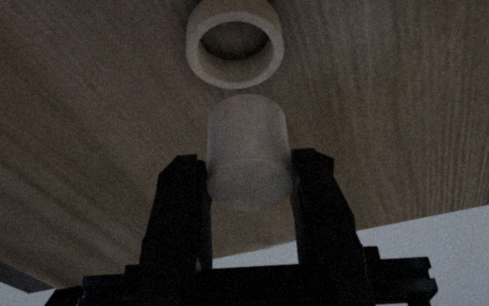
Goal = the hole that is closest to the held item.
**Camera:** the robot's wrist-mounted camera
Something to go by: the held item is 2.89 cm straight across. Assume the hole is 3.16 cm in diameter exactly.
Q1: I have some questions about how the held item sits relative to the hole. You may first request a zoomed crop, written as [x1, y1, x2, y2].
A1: [90, 0, 380, 290]
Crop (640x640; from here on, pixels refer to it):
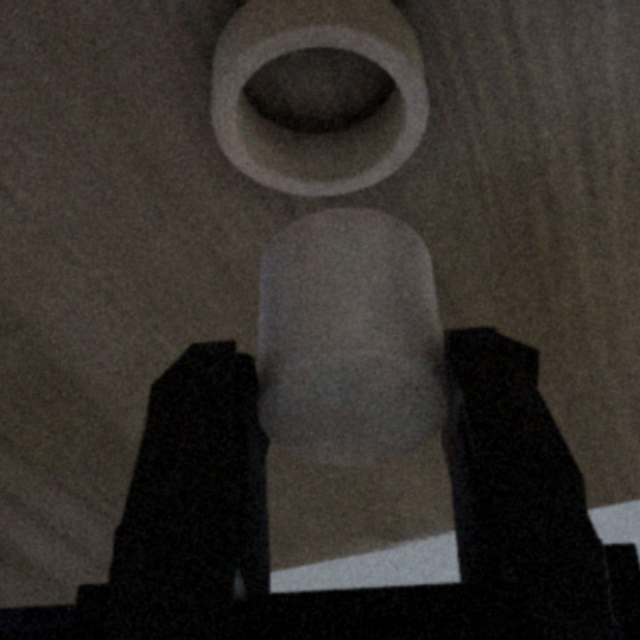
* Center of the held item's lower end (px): (345, 271)
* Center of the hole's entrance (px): (320, 120)
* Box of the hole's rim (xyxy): [235, 48, 404, 181]
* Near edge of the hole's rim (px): (315, 48)
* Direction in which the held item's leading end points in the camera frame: [-0.04, -0.75, 0.66]
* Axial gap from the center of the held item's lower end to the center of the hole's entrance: 0.035 m
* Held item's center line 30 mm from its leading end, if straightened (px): (355, 421)
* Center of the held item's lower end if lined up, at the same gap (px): (327, 259)
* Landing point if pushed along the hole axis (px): (336, 132)
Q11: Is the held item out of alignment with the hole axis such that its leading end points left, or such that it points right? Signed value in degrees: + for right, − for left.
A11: 0
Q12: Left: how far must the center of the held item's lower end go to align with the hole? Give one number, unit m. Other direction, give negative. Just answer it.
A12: 0.003
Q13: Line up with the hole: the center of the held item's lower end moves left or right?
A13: Left
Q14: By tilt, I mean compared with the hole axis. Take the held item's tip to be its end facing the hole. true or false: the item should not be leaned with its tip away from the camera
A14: true
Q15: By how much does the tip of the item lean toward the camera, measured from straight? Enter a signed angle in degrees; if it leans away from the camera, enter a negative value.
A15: -4°
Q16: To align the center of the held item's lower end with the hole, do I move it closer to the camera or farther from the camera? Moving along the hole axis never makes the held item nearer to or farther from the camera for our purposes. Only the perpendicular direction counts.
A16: Closer
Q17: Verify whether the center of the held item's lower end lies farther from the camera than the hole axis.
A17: Yes
